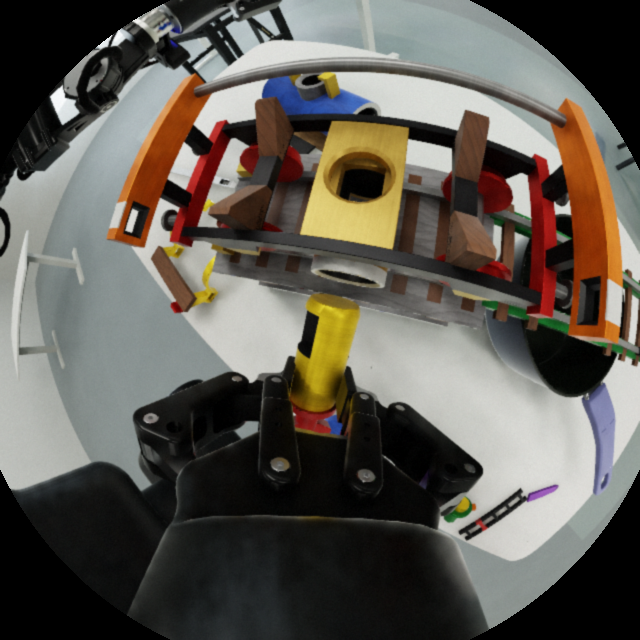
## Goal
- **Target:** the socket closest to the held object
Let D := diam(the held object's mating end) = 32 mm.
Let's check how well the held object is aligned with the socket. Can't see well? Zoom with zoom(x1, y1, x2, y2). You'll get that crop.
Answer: zoom(190, 240, 460, 510)
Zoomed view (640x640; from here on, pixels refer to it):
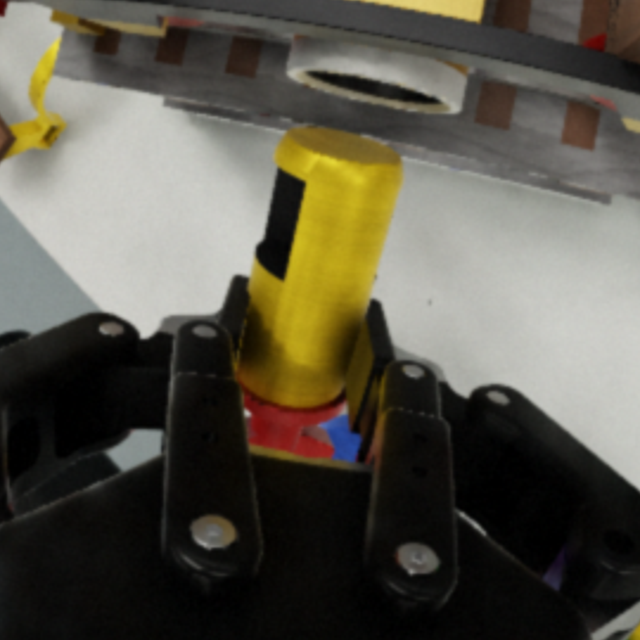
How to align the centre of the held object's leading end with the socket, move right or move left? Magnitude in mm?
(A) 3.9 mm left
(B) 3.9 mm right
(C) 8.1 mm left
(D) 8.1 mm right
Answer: B
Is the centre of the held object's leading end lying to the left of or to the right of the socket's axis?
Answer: left
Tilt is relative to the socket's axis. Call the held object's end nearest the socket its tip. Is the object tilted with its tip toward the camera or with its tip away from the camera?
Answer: It's tilted 15° with its tip toward the camera.
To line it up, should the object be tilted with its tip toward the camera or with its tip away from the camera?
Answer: Tilt it 15° with its tip away from the camera.
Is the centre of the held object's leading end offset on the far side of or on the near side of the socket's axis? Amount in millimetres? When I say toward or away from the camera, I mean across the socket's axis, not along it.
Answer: Can't tell exactly from this view: somewhere between 6.0 mm to the near side and 13.0 mm to the far side. A closer look or another angle would help.
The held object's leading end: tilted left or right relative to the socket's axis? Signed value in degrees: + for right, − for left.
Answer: 1
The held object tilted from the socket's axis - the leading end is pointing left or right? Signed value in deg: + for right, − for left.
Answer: 1
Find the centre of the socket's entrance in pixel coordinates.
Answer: (372, 91)
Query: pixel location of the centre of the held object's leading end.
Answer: (344, 144)
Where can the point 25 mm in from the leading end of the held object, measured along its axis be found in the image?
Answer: (321, 238)
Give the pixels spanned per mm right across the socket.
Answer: 4.4
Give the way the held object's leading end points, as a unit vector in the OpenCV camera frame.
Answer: [0.21, -0.92, -0.32]
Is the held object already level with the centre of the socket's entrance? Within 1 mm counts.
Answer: no
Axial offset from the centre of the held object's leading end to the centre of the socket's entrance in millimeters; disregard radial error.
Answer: 13.3 mm
